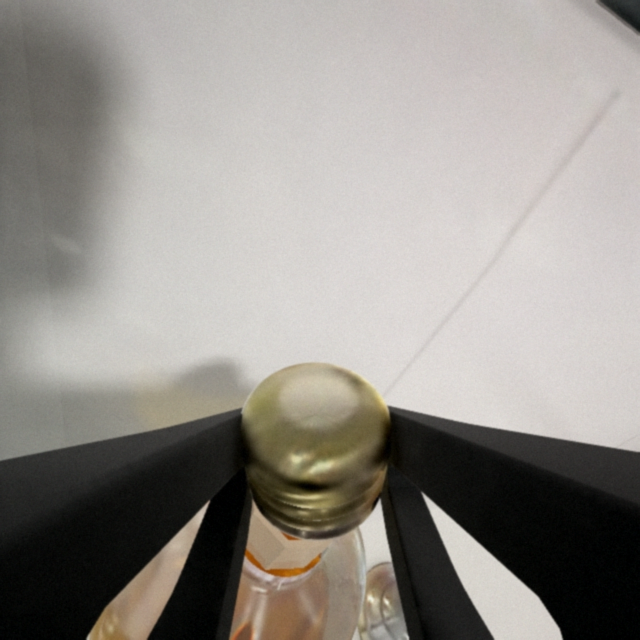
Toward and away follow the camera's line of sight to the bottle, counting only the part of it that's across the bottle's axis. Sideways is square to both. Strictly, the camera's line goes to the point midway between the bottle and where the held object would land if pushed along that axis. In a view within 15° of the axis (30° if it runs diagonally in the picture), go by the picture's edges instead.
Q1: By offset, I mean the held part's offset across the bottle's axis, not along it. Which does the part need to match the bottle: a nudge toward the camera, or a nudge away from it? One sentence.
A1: It needs a nudge toward the camera.
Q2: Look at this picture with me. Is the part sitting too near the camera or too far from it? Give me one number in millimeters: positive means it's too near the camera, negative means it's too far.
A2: -2.0 mm
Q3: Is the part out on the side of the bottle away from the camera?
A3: Yes
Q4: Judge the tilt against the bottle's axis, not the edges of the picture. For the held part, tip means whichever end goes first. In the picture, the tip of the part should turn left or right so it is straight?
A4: left
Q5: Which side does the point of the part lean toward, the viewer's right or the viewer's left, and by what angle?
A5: The viewer's right, 16°
